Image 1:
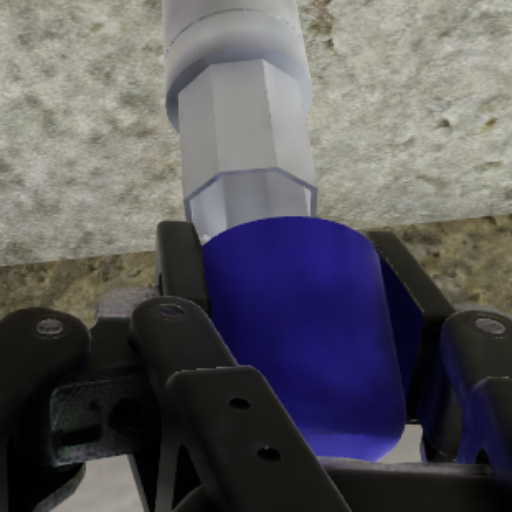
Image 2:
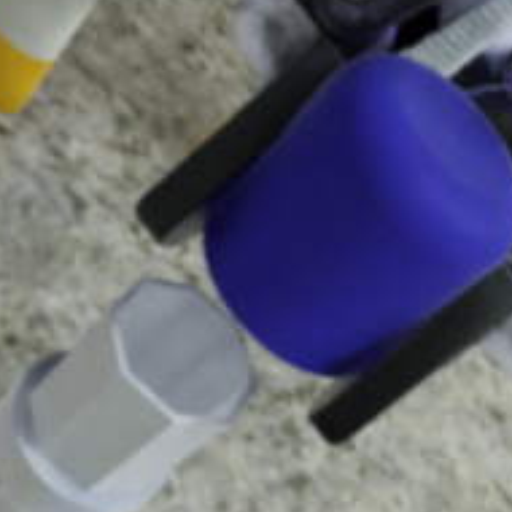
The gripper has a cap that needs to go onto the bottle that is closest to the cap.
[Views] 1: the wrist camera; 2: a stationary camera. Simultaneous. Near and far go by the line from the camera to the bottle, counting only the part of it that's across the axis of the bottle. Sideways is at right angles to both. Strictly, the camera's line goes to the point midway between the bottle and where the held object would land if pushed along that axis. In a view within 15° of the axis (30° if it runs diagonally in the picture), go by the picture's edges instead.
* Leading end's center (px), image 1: [281, 272]
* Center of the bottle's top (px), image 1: [249, 211]
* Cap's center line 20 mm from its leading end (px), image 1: [291, 366]
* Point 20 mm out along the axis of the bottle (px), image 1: [259, 289]
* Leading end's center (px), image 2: [295, 280]
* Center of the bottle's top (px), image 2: [186, 348]
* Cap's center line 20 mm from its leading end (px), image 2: [377, 206]
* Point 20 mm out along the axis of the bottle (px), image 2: [254, 289]
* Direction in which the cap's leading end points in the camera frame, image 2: [-0.59, 0.45, 0.67]
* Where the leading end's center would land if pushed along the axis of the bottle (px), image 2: [221, 342]
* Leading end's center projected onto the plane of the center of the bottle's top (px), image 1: [269, 187]

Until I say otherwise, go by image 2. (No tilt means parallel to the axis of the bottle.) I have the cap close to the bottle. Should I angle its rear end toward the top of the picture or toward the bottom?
Bottom

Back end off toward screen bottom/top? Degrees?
Toward screen top, 2°

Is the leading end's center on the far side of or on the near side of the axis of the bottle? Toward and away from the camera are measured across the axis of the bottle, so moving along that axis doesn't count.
Far side

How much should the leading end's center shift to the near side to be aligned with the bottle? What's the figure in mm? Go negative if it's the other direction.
8.1
